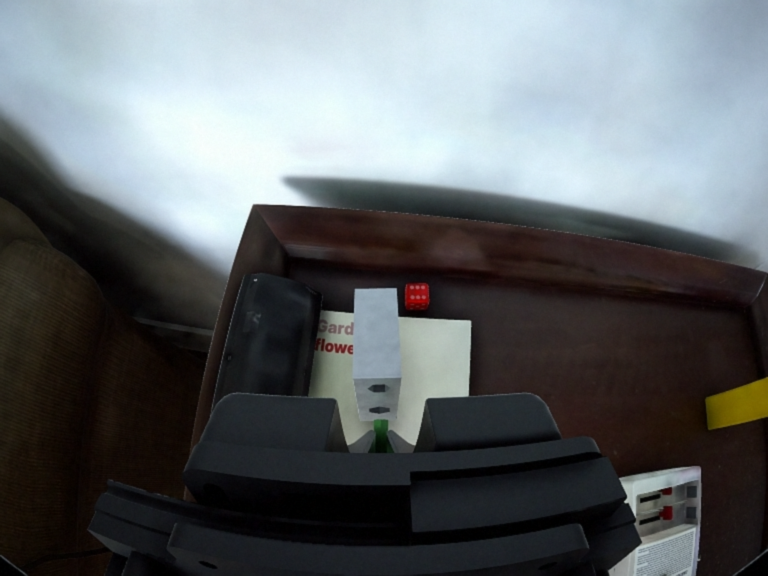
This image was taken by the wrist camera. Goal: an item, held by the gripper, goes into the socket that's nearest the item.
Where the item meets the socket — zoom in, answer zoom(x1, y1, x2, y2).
zoom(330, 390, 430, 490)
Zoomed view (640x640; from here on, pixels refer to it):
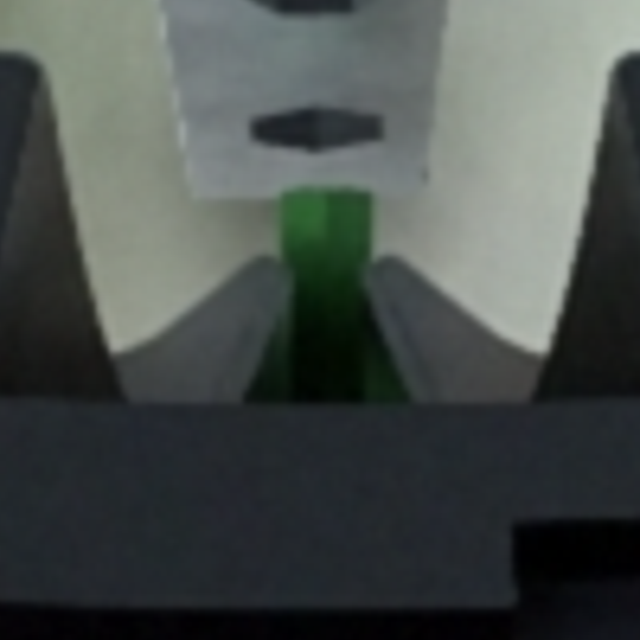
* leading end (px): (326, 192)
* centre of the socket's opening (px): (317, 129)
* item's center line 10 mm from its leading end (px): (326, 325)
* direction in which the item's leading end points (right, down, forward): [0.00, -0.88, 0.47]

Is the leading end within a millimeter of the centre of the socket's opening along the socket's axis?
no
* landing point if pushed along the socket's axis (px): (324, 109)
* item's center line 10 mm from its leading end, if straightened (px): (329, 321)

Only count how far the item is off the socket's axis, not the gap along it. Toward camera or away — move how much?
4.6 mm away from the camera.

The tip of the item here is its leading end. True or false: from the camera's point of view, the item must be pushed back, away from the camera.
True
